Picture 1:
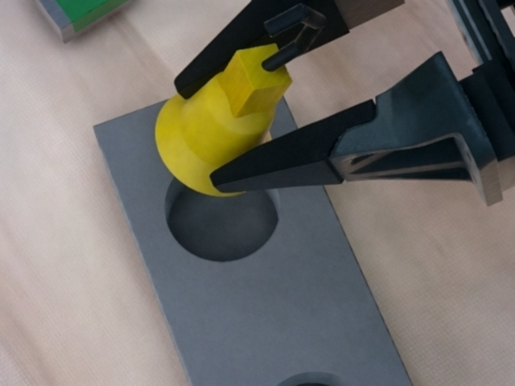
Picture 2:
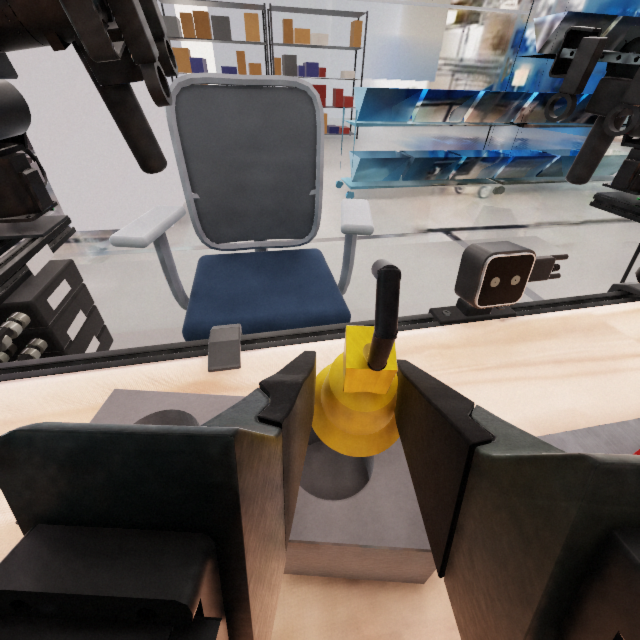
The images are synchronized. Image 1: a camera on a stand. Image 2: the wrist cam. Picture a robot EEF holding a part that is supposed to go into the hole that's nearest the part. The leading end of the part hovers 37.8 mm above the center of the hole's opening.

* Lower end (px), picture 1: (214, 140)
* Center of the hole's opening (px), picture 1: (222, 206)
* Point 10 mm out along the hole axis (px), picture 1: (221, 195)
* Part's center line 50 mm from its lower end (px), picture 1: (274, 52)
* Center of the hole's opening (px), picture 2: (331, 455)
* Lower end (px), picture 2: (356, 403)
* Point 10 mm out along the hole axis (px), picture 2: (332, 442)
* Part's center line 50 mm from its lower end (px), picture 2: (374, 331)
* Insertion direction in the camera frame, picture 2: [-0.02, 0.79, 0.61]
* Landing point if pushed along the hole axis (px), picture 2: (348, 458)
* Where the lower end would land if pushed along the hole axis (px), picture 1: (217, 185)
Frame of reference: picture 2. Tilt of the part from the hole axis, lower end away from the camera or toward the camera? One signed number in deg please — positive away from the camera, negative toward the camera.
20
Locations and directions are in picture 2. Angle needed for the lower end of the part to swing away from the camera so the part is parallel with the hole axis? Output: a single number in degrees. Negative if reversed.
-20
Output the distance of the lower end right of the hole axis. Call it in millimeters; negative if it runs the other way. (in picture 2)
7.3
